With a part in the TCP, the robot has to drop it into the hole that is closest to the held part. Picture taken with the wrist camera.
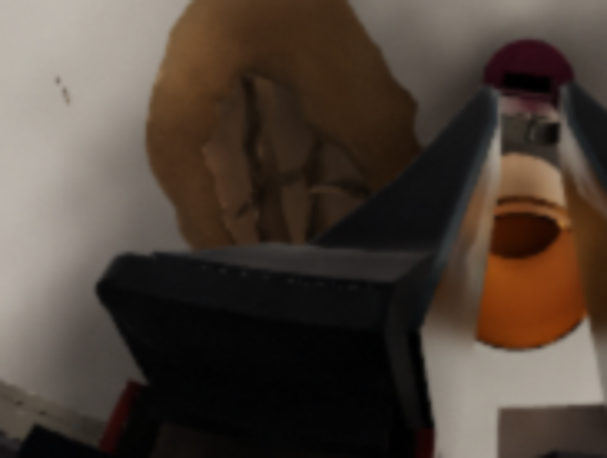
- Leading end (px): [523, 107]
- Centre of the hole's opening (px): [528, 84]
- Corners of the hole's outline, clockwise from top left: [503, 70], [556, 77], [553, 98], [500, 91]
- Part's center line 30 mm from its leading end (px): [528, 124]
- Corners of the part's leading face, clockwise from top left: [499, 94], [549, 101], [546, 120], [496, 113]
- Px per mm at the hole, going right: 4.1
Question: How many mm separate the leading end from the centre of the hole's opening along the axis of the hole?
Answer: Hard to tell when looking along the axis: probably 0 to 4 mm. A side view would help.
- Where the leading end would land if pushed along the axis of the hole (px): [522, 106]
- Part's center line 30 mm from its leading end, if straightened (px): [527, 122]
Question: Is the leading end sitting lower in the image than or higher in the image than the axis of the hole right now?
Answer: Lower
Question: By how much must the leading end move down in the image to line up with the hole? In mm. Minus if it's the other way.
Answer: -5.4
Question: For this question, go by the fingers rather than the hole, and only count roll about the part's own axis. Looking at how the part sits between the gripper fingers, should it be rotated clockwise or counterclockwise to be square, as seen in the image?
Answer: Counterclockwise
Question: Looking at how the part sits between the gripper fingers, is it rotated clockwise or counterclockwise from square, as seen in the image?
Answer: Clockwise
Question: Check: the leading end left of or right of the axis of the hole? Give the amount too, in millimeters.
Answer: Left, 1.4 mm
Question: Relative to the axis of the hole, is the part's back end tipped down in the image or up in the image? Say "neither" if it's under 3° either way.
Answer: neither
